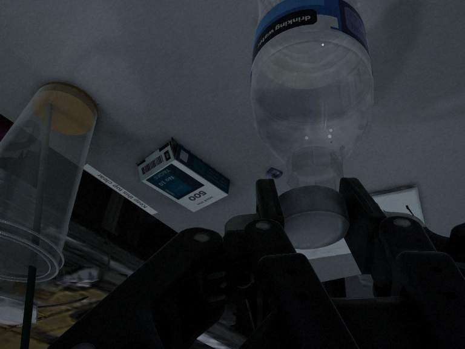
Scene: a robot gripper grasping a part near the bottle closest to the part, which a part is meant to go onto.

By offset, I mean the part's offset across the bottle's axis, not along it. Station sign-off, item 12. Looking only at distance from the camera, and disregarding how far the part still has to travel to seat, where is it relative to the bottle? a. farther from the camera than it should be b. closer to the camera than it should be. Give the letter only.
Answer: b
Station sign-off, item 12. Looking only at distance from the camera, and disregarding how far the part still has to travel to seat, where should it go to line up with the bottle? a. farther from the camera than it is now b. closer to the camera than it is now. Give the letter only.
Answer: a
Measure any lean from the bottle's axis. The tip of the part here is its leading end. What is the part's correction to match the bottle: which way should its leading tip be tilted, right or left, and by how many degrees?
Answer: Right, 6 degrees
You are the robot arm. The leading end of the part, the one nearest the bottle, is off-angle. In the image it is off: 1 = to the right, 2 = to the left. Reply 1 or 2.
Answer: 2
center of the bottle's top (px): (314, 180)
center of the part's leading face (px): (307, 206)
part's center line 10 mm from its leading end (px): (310, 227)
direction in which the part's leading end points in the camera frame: [-0.02, -0.79, 0.61]
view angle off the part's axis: 57°
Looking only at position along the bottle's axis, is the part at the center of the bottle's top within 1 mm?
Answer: no
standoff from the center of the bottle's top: 15.6 mm
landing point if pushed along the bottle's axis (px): (306, 175)
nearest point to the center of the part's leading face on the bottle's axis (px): (316, 211)
